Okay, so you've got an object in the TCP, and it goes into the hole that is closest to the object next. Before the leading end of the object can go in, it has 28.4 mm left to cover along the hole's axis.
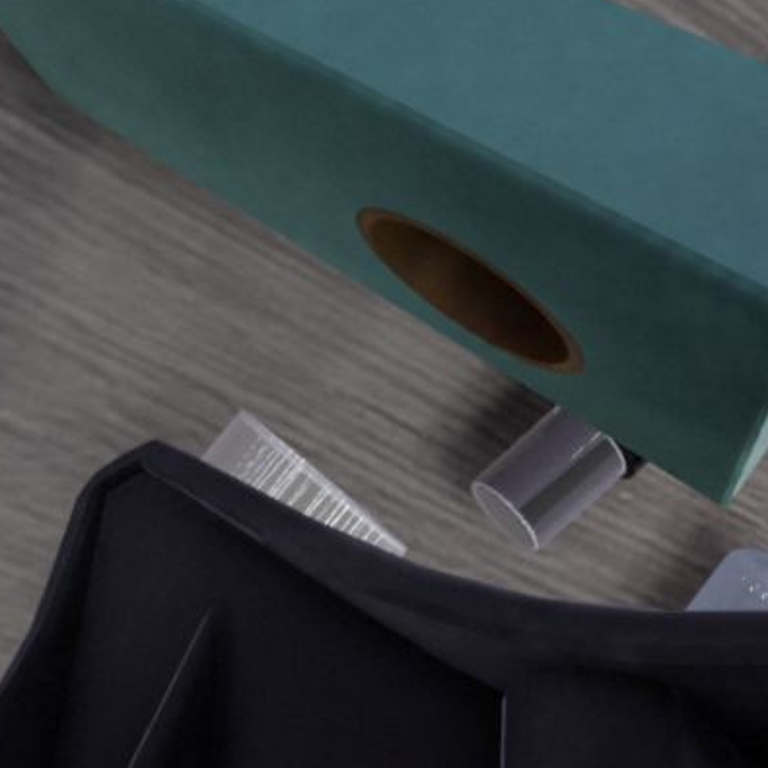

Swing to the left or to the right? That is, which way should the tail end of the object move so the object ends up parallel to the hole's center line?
Right
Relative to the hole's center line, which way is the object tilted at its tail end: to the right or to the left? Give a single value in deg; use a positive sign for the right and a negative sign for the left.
-3
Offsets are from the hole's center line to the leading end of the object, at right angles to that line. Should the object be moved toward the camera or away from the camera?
toward the camera
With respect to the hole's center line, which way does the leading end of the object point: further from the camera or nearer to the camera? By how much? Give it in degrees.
Nearer, 4°
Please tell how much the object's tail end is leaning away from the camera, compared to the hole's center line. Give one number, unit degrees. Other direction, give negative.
4
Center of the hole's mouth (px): (465, 292)
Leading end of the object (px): (323, 477)
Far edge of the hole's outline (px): (449, 313)
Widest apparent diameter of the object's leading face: 216 px
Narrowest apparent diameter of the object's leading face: 4 px
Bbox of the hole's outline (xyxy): [368, 218, 568, 364]
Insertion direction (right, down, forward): [0.61, -0.79, 0.09]
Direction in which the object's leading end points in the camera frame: [0.64, -0.77, 0.02]
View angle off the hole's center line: 76°
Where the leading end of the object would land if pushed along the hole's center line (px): (460, 293)
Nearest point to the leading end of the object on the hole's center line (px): (326, 478)
